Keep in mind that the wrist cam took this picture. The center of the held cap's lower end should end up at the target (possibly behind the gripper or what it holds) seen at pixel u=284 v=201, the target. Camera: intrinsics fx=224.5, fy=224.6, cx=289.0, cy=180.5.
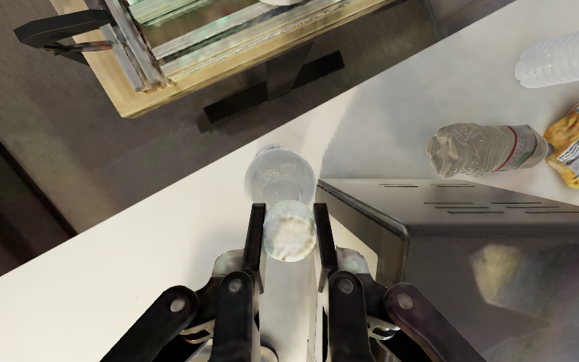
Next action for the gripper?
Tilt the held cap's tail end 6 deg right and 5 deg closer to the camera, pivoting on its leading end. Move the held cap 2.0 mm closer to the camera. Then push it straight on.
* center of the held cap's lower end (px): (289,224)
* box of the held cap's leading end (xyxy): [263, 199, 315, 246]
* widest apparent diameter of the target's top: 37 px
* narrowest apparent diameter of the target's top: 35 px
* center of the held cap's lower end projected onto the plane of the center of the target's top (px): (284,204)
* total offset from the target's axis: 2.0 mm
